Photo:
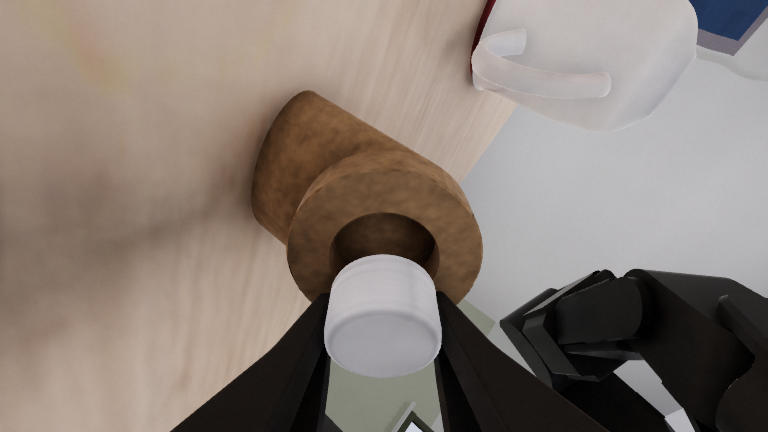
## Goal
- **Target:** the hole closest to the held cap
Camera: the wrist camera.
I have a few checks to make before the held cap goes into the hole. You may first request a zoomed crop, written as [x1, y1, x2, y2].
[260, 170, 480, 390]
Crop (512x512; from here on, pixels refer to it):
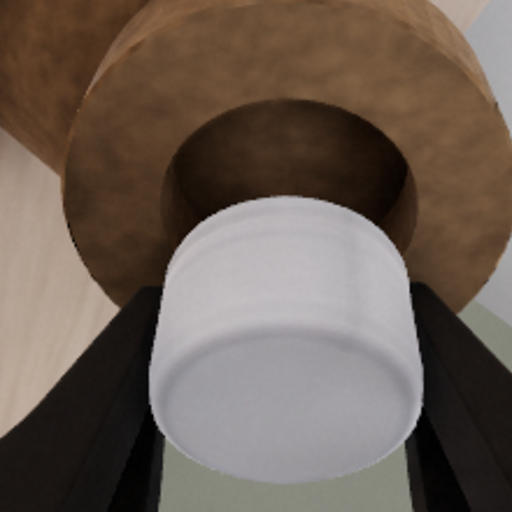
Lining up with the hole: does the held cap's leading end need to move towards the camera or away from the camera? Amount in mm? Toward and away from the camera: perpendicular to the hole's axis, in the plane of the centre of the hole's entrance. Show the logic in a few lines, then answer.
Leading end at (287, 275), hole at (288, 212)
Gap along the axis ≈ 2.5 mm
Pushed straight in, it lands at (287, 264)
Its miss has a component of 52.1 px away from the camera
Scale that way ≈ 5.82 px/mm
Offset = 52.1 / 5.82 = 9.0 mm
Final answer: 9.0 mm towards
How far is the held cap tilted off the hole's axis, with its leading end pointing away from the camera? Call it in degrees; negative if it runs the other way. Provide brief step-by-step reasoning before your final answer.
Leading end at (287, 275)
20 mm back along its center line: (286, 402)
If it were straight, that would be at (283, 390)
The difference has a component of 12.7 px away from the camera
At about 6.06 px/mm, that's 12.7 / 6.06 = 2.1 mm
Its tail end leans asin(2.1 / 20) = 6° that way, so its leading end points towards the camera
Final answer: -6
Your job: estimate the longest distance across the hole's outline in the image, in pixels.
258
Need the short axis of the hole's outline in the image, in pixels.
210
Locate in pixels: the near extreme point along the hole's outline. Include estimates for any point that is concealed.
(292, 98)
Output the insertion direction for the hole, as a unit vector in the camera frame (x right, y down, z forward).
[0.02, -0.48, 0.88]
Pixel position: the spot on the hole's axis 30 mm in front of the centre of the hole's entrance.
(284, 386)
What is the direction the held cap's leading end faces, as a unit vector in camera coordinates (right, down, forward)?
[0.00, -0.57, 0.82]
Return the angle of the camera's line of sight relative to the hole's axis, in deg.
36
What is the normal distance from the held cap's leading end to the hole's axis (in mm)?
8.9
